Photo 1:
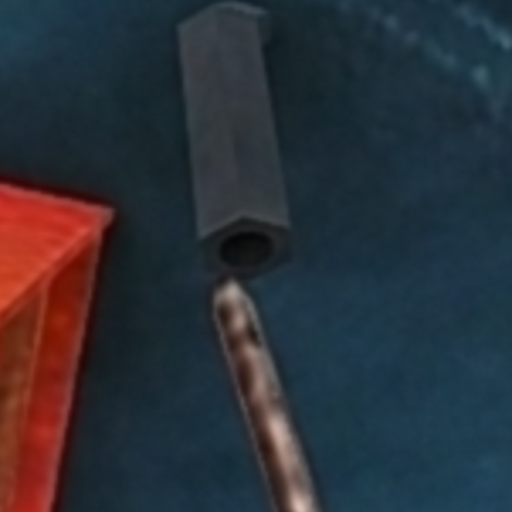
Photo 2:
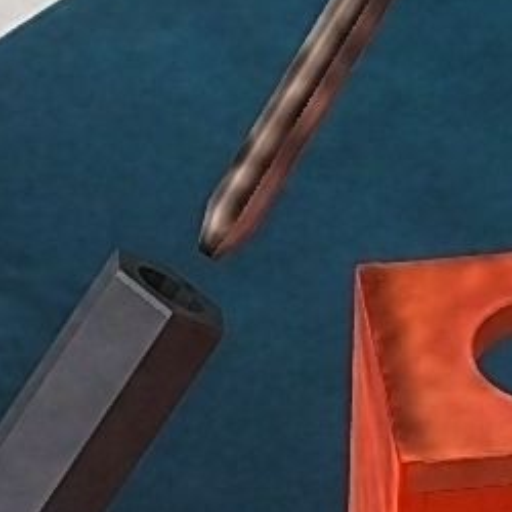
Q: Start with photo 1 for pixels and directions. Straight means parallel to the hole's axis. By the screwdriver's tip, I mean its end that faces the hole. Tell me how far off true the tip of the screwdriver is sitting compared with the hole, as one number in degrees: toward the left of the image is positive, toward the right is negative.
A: 10°
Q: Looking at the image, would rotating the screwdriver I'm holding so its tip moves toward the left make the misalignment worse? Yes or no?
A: Yes
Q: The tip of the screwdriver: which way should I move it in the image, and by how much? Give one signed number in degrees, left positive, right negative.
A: -10°
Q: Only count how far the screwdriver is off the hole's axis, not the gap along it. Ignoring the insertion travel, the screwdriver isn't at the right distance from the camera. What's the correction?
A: Move it farther from the camera.
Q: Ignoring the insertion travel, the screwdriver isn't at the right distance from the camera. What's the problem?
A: It's too close to the camera.
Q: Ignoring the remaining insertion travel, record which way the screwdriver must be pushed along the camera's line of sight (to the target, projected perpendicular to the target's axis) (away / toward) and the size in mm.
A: Away, 1.3 mm
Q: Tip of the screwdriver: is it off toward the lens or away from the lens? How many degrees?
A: Toward the lens, 5°
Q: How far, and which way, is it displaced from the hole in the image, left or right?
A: 3.0 mm left
